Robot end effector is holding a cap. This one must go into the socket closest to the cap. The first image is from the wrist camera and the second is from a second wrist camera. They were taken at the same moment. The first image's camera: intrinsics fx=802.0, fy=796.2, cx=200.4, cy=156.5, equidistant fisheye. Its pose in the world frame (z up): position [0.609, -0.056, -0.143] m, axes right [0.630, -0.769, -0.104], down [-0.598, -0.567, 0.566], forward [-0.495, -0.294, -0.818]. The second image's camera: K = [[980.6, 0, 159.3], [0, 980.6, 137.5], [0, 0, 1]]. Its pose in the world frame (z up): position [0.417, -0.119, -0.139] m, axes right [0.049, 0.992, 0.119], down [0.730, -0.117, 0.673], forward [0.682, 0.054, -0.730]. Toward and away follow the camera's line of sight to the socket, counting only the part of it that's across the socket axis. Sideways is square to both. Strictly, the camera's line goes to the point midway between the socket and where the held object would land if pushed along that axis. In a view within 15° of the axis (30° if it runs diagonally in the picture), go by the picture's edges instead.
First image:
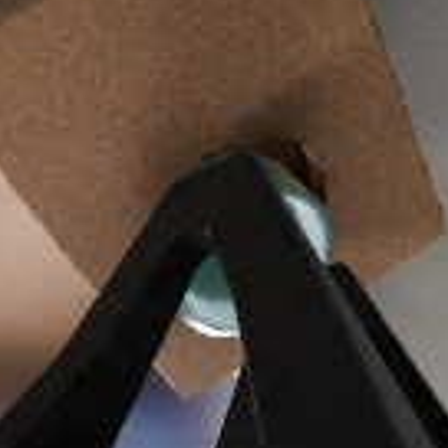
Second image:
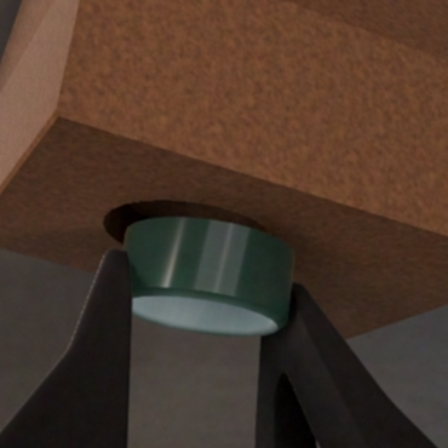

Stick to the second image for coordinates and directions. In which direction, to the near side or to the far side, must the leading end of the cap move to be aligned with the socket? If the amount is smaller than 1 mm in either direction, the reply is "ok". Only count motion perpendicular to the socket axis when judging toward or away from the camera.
far side

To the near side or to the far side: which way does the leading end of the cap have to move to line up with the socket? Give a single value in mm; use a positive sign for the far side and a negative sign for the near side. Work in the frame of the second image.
3.9

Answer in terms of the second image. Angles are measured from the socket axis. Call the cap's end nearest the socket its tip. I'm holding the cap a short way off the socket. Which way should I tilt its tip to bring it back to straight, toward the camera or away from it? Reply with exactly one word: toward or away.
away
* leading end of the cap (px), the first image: (225, 229)
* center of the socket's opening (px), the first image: (248, 213)
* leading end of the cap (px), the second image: (209, 245)
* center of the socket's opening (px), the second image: (189, 235)
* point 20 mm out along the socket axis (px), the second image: (173, 352)
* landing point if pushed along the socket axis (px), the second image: (211, 230)
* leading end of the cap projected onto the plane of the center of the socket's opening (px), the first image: (219, 221)
